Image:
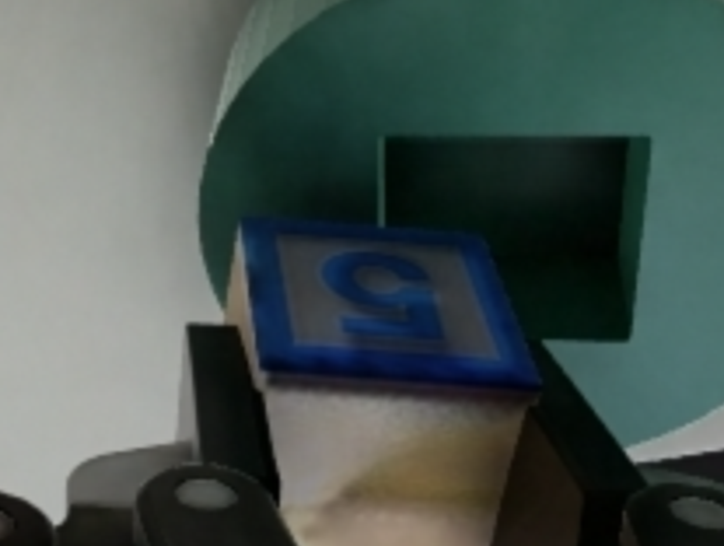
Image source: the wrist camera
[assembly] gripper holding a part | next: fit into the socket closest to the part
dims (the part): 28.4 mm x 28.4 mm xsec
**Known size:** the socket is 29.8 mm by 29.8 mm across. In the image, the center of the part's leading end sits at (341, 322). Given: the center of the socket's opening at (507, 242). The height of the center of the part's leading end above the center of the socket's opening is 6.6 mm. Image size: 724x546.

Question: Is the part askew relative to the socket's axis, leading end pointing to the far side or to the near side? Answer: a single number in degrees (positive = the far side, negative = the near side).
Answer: 4
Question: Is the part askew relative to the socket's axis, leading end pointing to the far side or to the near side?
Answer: Far side
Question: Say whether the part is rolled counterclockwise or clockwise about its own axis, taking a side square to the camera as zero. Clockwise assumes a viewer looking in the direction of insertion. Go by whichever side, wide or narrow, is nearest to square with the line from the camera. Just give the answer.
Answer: Clockwise
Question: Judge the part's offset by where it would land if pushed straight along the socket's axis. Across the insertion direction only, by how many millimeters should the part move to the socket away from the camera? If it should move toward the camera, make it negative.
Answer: -7.7 mm
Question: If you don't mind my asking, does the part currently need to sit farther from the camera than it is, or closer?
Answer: closer
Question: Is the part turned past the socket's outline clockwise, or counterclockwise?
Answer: clockwise
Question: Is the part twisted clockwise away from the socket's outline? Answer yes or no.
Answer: Yes
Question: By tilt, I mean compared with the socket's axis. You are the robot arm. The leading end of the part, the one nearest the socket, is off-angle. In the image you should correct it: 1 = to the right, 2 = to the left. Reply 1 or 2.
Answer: 1
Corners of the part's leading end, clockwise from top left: (239, 212), (483, 231), (434, 422), (209, 406)
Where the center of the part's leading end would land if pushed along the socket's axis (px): (344, 288)
